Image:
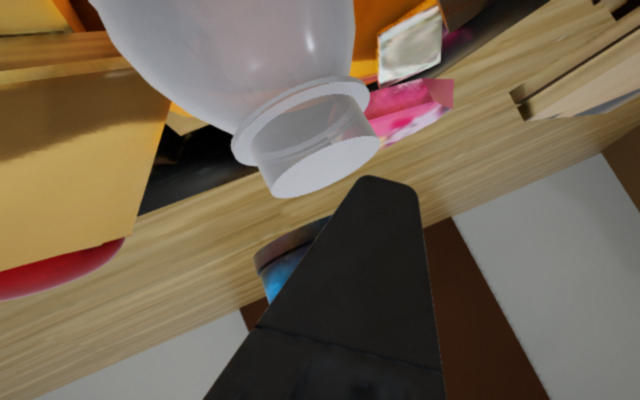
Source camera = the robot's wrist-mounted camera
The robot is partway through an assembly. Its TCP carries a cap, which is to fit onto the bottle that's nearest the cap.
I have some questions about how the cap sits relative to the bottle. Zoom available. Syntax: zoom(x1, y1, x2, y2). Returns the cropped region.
zoom(190, 10, 500, 320)
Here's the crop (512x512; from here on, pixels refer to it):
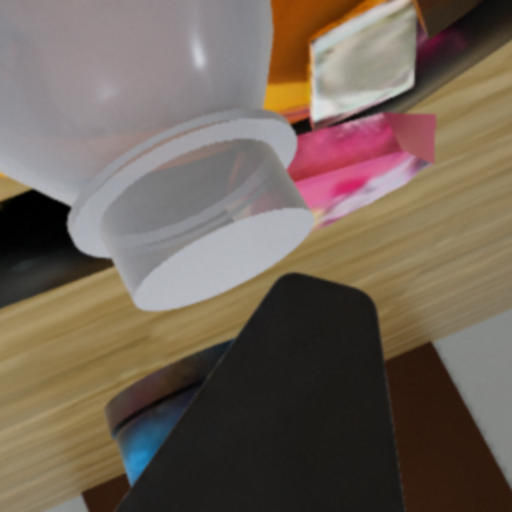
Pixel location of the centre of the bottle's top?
(224, 262)
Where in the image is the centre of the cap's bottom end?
(225, 372)
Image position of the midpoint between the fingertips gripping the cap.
(286, 329)
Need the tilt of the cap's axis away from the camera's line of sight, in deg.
78 degrees
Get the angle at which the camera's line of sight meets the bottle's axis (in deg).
73 degrees
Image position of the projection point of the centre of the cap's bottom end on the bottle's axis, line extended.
(269, 353)
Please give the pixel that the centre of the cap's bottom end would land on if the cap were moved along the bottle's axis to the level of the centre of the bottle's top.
(181, 279)
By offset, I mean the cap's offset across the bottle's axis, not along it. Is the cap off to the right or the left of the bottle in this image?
The left
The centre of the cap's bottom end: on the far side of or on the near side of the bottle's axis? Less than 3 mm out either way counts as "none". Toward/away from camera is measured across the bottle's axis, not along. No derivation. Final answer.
none
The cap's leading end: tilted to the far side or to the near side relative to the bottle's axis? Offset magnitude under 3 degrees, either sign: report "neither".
neither
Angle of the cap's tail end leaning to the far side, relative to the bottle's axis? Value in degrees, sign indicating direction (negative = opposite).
-1
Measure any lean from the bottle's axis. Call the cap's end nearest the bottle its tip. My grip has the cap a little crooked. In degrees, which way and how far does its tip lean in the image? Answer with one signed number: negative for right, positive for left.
-5°
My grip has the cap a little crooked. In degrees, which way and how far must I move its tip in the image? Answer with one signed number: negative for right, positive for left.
5°
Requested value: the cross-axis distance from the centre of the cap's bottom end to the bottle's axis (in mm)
6.3 mm
